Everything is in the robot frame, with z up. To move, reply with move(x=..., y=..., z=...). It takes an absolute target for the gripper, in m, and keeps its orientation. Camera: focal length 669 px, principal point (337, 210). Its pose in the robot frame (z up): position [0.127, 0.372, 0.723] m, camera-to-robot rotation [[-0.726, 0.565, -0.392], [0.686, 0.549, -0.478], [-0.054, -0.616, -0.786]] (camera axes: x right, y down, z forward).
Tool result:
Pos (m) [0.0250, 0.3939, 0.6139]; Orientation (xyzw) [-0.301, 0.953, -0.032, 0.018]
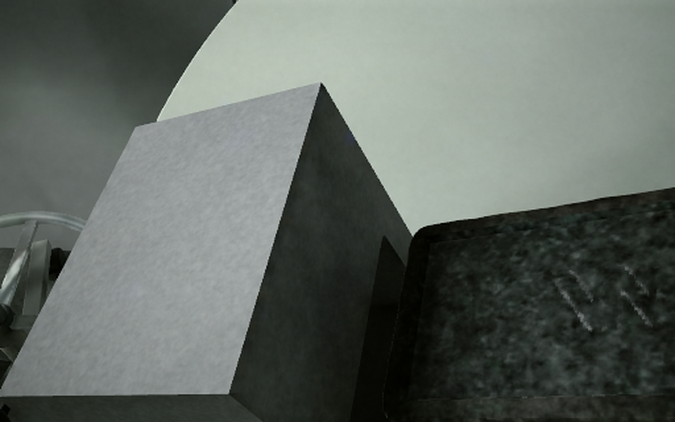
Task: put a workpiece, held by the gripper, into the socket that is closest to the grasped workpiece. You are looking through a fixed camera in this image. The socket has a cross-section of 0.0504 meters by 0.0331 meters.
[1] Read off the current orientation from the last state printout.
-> [-0.301, 0.953, -0.032, 0.018]
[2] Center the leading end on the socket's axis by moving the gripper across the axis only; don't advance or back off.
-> move(x=0.0228, y=0.3946, z=0.6094)
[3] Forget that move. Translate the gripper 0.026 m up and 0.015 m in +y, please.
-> move(x=0.0250, y=0.4089, z=0.6399)
